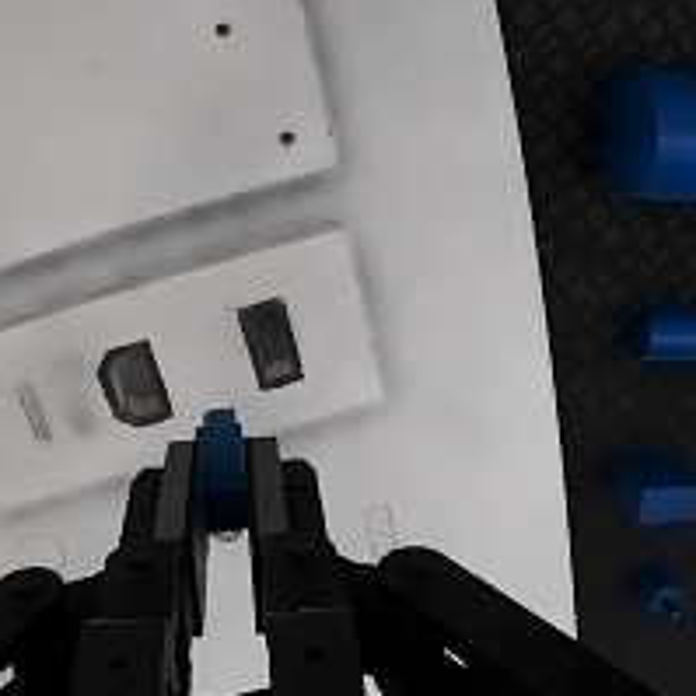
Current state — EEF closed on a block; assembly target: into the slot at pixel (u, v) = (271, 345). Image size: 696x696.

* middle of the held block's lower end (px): (226, 445)
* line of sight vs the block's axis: 30°
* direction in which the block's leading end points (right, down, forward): [-0.06, -0.55, 0.83]
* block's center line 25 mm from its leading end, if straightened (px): (235, 507)
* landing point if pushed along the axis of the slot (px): (215, 366)
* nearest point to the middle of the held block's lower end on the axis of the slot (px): (292, 420)
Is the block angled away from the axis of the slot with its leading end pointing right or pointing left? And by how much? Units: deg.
right, 5°
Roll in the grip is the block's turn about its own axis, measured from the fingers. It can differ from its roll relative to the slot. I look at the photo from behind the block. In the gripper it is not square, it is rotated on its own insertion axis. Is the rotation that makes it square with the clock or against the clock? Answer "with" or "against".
with
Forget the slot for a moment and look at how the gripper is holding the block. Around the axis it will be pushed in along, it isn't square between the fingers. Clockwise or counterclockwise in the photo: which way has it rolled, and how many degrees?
counterclockwise, 6 degrees
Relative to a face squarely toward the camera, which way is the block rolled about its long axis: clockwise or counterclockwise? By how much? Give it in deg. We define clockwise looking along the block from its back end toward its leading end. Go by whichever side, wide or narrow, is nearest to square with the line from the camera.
counterclockwise, 11°
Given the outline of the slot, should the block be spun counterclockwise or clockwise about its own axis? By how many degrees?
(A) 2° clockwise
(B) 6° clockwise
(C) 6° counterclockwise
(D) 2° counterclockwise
C
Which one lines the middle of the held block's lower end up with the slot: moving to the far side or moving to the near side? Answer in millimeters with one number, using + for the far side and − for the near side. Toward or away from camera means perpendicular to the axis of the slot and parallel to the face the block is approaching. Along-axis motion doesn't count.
-2.7
